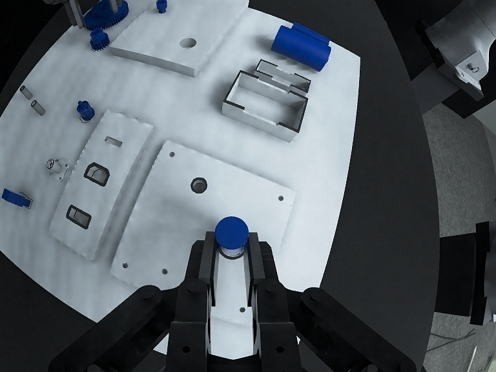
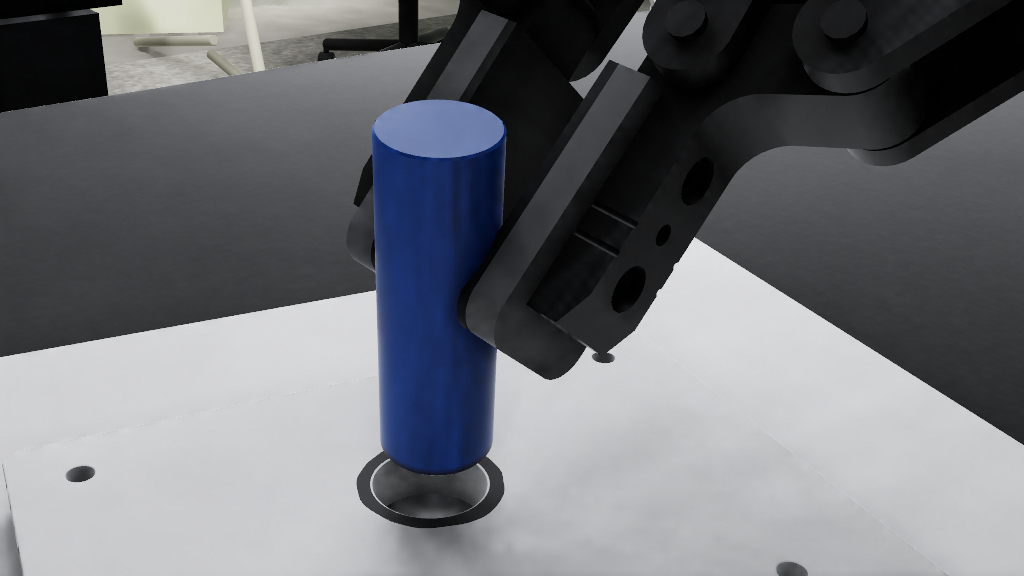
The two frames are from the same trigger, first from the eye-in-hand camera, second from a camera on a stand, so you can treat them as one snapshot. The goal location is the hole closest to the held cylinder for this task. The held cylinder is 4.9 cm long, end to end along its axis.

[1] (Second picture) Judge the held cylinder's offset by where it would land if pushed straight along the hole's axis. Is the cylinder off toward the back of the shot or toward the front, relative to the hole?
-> Toward the front
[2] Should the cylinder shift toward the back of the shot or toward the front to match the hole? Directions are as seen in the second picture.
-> Toward the back
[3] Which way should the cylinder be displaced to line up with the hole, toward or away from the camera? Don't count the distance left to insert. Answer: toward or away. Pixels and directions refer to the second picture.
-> away
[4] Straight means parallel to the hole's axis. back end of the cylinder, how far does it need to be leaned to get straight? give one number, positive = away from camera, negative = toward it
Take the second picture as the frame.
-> +8.6°
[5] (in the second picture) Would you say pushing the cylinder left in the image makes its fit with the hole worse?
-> No
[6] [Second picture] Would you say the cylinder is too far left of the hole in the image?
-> No
